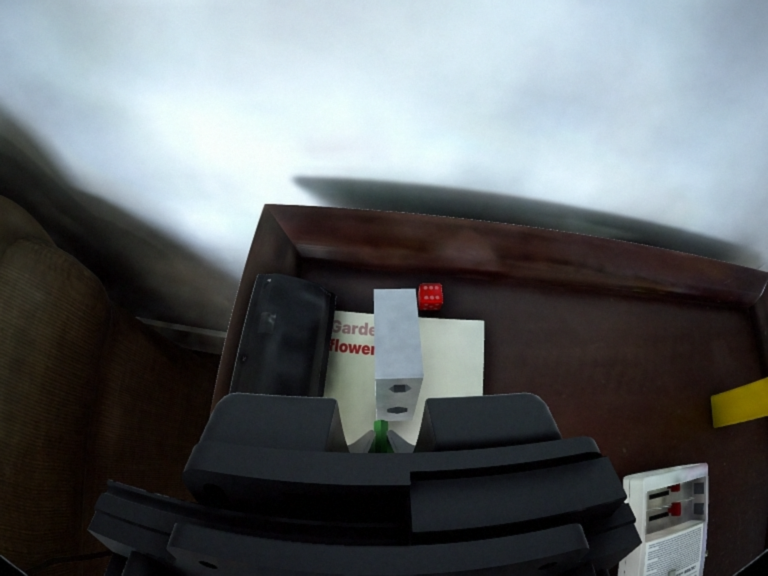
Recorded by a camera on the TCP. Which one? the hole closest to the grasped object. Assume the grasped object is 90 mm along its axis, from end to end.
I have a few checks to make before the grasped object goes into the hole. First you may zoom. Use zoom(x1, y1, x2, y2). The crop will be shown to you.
zoom(340, 360, 440, 460)
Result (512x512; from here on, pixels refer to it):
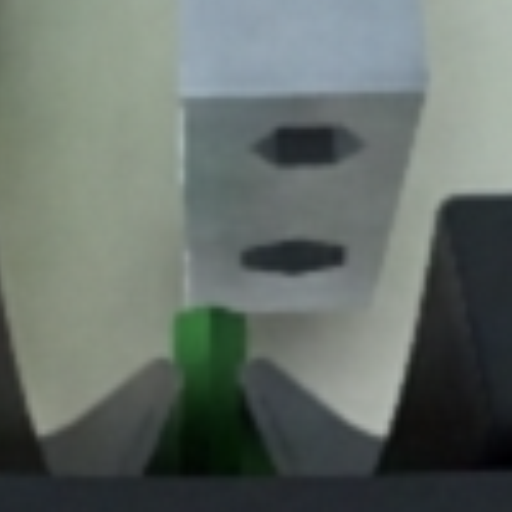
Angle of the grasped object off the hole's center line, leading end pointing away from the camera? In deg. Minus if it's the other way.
13
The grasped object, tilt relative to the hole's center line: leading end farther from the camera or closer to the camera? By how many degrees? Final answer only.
Farther, 13°
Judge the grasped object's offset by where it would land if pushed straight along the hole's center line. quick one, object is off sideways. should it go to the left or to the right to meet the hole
to the right
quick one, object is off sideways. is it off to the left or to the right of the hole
to the left
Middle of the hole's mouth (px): (294, 257)
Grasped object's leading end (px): (209, 322)
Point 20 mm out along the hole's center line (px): (303, 457)
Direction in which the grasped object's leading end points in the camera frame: [-0.01, -0.62, 0.78]
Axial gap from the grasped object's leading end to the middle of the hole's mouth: 6.6 mm
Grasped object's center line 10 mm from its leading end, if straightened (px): (212, 423)
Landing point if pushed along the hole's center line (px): (208, 258)
